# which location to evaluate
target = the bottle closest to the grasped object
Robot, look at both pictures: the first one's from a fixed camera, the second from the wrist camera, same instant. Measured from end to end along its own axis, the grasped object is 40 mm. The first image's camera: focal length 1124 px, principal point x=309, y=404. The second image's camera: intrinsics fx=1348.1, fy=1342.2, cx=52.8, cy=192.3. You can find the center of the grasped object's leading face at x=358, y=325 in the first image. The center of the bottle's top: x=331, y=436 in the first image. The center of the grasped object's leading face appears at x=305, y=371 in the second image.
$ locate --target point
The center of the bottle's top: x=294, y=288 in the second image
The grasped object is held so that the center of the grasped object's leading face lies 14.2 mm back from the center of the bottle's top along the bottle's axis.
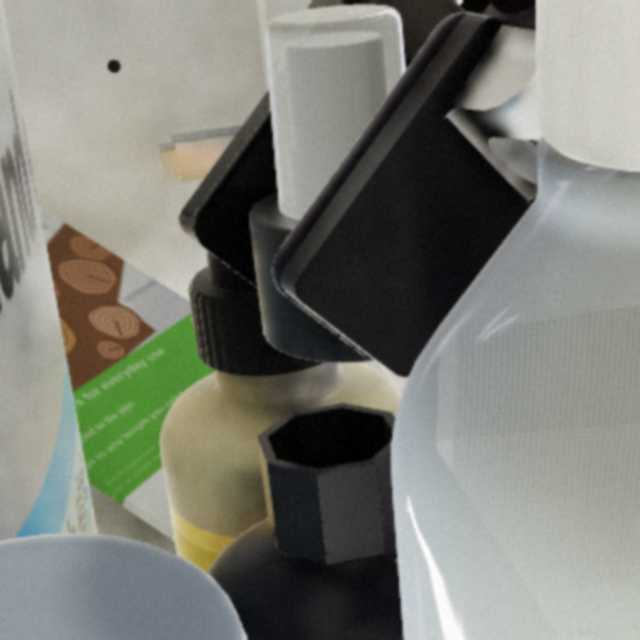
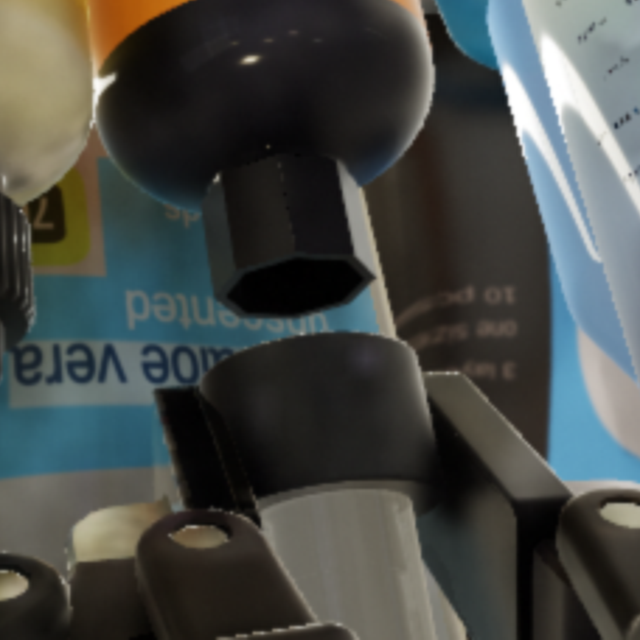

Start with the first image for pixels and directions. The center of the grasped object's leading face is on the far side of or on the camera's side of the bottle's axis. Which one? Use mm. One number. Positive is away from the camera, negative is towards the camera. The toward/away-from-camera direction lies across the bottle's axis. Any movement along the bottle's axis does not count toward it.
4.5

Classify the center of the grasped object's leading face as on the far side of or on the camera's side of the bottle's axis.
Far side
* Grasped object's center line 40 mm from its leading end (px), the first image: x=331, y=15
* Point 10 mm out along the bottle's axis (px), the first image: x=324, y=370
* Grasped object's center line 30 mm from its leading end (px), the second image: x=352, y=628
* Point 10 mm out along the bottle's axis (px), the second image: x=307, y=359
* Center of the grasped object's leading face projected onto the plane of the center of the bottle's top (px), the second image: x=287, y=266
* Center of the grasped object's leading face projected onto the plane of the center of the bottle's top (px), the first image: x=366, y=418

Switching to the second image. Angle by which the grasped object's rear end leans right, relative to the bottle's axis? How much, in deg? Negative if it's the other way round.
0
